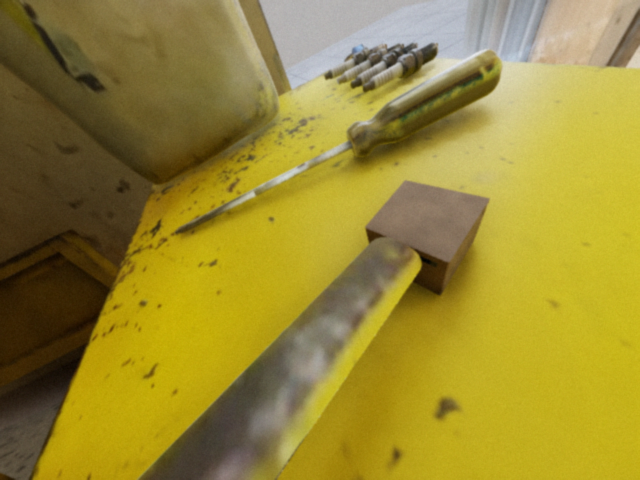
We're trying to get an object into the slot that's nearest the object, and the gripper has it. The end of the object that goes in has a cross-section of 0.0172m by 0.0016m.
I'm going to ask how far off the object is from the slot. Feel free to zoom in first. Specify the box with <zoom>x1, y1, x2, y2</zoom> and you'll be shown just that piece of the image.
<zoom>250, 190, 470, 410</zoom>
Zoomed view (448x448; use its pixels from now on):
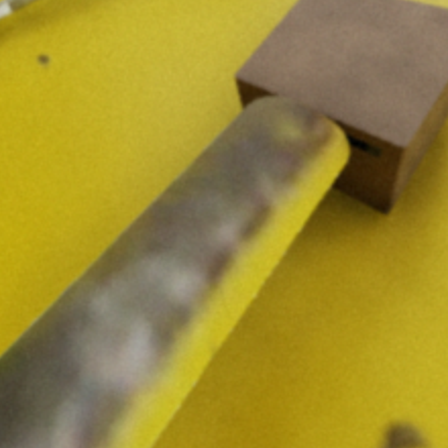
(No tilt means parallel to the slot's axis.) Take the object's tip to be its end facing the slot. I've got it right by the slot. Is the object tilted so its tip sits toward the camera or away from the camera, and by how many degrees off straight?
Tip away from the camera, 15°
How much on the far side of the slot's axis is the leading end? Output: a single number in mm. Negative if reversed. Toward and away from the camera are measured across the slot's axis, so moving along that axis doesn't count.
-7
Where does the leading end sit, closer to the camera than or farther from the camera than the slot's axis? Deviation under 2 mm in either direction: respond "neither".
Closer
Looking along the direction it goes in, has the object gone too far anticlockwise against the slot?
No
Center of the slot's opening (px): [316, 125]
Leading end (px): [311, 112]
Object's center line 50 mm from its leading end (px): [90, 372]
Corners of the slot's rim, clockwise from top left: [271, 102], [367, 144], [366, 151], [273, 109]
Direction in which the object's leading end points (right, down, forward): [0.67, -0.54, 0.50]
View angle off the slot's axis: 61°
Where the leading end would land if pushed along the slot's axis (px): [318, 103]
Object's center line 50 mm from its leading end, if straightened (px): [109, 382]
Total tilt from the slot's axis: 15°
